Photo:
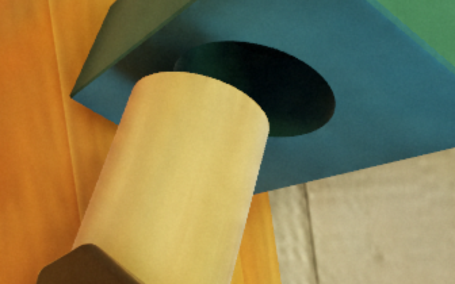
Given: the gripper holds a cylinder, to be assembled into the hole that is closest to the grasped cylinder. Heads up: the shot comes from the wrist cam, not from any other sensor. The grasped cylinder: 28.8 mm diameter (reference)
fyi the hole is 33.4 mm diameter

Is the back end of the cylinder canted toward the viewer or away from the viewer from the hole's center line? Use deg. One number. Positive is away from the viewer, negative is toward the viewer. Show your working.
If it were straight, the cylinder would be seen about 61° from end-on
It's seen about 62° from end-on
Its back end leans 62 - 61 = 1° away from the viewer, so its leading end points toward the viewer
Answer: 1
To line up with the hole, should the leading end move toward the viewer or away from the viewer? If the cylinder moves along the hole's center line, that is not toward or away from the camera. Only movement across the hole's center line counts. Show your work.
Leading end at [200, 111], hole at [251, 94]
Gap along the axis ≈ 6.0 mm
Pushed straight in, it lands at [207, 87]
Its miss has a component of 5.9 px away from the viewer
Scale that way ≈ 2.58 px/mm
Offset = 5.9 / 2.58 = 2.3 mm
Answer: toward
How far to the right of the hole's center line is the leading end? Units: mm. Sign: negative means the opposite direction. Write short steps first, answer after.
Leading end at [200, 111], hole at [251, 94]
Gap along the axis ≈ 6.0 mm
Pushed straight in, it lands at [207, 87]
Its miss has a component of 43.6 px to the left
Scale that way ≈ 4.86 px/mm
Offset = 43.6 / 4.86 = 9.0 mm
Answer: -9.0
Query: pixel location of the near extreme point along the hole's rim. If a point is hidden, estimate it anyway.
[269, 46]
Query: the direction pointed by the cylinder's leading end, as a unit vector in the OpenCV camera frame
[0.29, -0.87, 0.41]
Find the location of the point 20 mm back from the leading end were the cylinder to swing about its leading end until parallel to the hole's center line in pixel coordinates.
[171, 199]
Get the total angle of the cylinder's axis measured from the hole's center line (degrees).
1°
